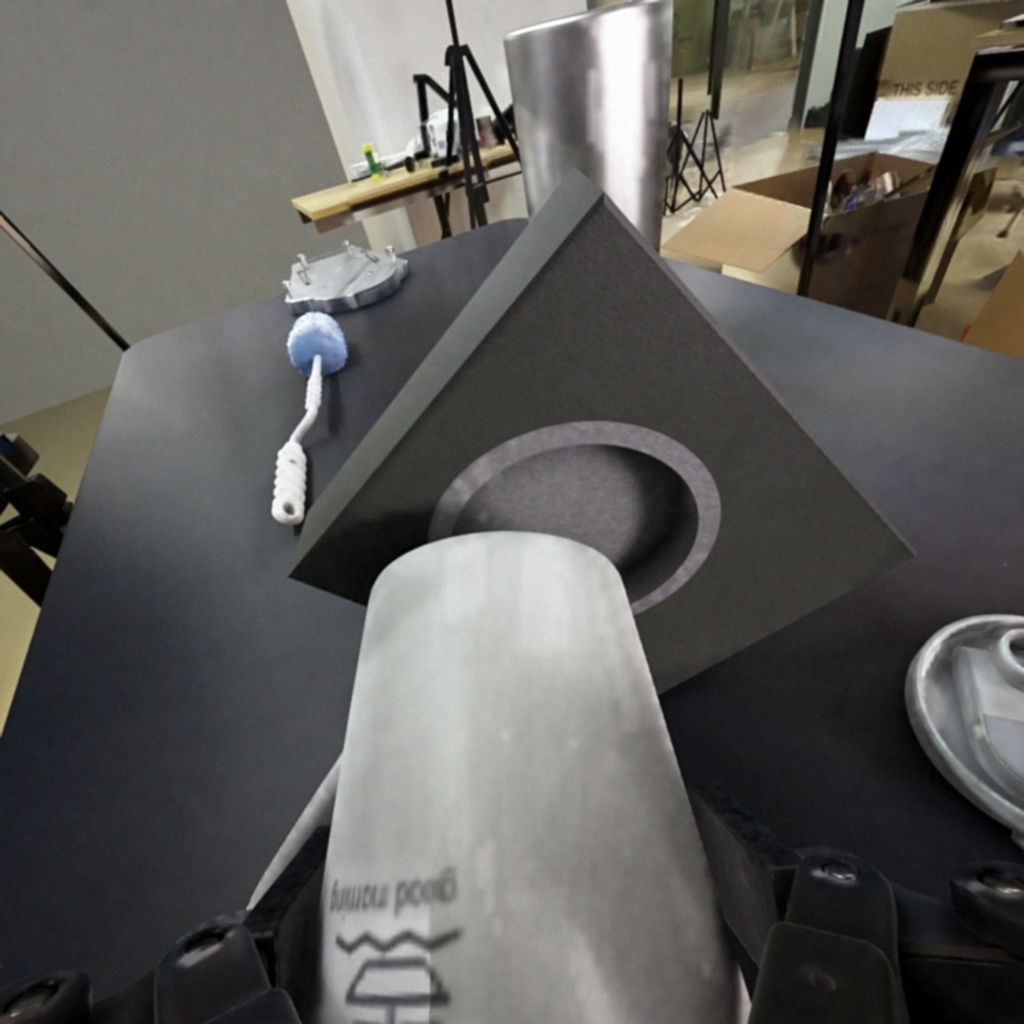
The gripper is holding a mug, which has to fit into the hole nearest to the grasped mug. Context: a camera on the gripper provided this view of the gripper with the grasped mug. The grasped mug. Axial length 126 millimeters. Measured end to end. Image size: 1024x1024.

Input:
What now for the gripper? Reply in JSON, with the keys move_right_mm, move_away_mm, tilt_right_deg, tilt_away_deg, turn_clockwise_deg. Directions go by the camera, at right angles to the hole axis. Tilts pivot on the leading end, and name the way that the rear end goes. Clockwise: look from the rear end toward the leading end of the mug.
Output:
{"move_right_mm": 24.8, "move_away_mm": -4.0, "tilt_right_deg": 2, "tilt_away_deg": -12, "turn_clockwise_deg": 0}

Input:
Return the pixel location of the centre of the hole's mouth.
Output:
(575, 547)

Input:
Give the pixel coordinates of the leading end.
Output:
(498, 594)

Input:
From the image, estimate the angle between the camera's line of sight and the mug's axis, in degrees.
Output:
64

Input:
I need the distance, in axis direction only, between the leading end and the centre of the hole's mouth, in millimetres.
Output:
9.3

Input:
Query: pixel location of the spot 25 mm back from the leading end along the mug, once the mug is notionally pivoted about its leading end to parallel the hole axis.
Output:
(506, 672)

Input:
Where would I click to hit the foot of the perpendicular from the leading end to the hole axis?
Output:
(582, 571)

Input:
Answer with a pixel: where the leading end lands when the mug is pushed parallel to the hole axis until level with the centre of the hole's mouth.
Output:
(496, 570)
